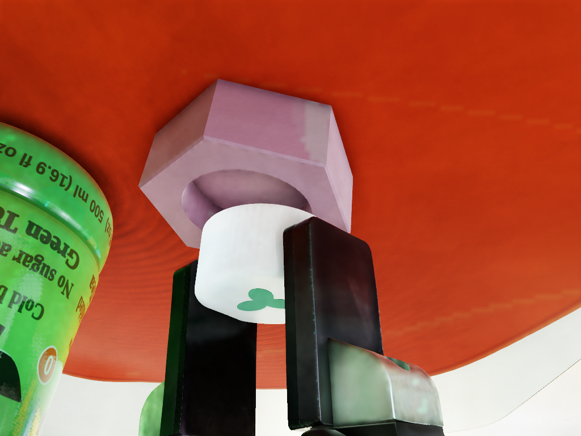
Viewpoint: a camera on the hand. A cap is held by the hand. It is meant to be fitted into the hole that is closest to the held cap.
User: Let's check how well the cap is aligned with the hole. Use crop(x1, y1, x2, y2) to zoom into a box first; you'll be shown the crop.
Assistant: crop(70, 60, 400, 390)
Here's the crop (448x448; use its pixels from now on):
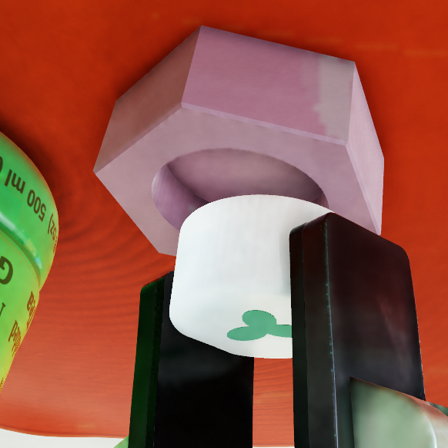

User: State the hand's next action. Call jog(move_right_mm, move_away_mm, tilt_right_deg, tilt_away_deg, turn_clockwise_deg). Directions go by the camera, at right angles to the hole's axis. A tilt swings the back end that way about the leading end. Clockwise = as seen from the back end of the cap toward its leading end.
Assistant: jog(-6.1, 3.3, -4, -4, 0)

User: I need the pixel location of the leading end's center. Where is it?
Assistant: (270, 239)

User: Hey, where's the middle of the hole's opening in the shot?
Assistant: (240, 206)

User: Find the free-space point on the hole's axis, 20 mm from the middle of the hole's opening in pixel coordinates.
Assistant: (222, 305)

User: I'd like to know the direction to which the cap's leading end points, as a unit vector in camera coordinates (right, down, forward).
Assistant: [0.05, -0.86, 0.50]

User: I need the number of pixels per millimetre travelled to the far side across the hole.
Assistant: 3.2

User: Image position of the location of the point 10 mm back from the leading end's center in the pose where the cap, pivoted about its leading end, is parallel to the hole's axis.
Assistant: (262, 290)

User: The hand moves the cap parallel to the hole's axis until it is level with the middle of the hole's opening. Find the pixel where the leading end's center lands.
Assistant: (275, 201)
